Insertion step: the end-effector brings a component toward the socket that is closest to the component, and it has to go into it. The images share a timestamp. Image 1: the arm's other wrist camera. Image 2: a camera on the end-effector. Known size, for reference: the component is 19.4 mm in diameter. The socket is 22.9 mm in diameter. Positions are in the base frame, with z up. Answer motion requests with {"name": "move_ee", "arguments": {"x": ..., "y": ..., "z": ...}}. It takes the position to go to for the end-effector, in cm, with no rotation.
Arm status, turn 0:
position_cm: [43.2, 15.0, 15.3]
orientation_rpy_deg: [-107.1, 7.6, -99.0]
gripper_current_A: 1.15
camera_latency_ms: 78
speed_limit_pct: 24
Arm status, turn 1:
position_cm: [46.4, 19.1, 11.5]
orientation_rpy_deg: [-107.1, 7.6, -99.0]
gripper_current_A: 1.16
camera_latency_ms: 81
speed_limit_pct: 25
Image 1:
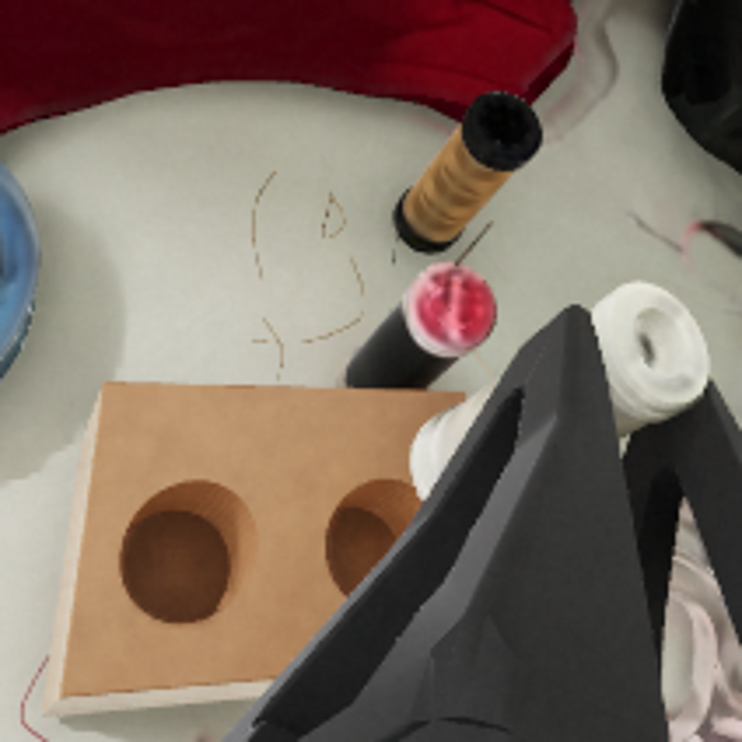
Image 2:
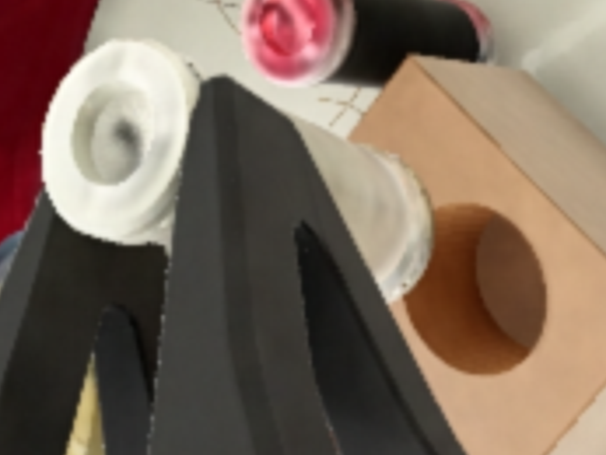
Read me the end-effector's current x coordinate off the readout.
46.4
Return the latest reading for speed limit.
25%
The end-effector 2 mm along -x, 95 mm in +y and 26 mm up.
{"name": "move_ee", "arguments": {"x": 46.2, "y": 28.6, "z": 14.1}}
